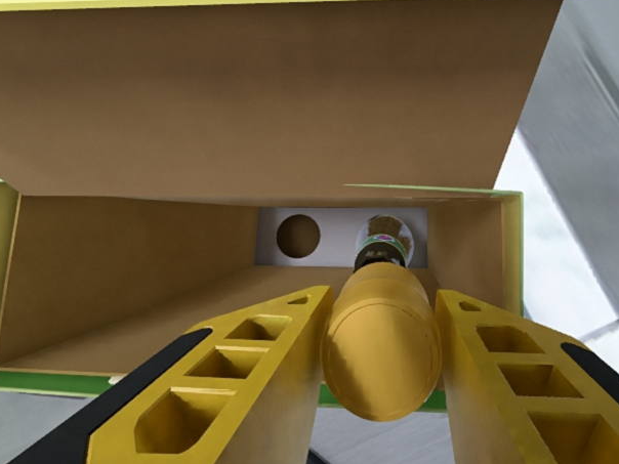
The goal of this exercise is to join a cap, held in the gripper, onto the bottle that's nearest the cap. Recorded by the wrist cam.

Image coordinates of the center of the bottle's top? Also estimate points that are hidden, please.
(377, 279)

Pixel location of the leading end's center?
(383, 307)

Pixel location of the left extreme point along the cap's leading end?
(338, 307)

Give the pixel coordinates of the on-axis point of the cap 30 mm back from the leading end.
(380, 350)

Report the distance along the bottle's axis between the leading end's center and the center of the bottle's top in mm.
Hard to tell from nearly end-on: roughly 41 to 58 mm. A side view would settle it.

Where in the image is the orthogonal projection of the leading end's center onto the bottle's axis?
(370, 312)

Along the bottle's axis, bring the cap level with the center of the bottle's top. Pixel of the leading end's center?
(386, 276)

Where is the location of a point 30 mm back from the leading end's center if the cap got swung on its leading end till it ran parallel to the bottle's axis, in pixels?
(379, 347)

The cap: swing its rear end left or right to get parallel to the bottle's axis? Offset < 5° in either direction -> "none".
none

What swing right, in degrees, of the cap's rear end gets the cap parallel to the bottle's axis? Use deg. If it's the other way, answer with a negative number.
0

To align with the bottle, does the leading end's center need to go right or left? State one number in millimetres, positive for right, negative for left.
-5

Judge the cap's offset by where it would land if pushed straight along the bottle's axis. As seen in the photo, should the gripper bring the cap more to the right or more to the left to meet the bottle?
It should bring it more to the left.
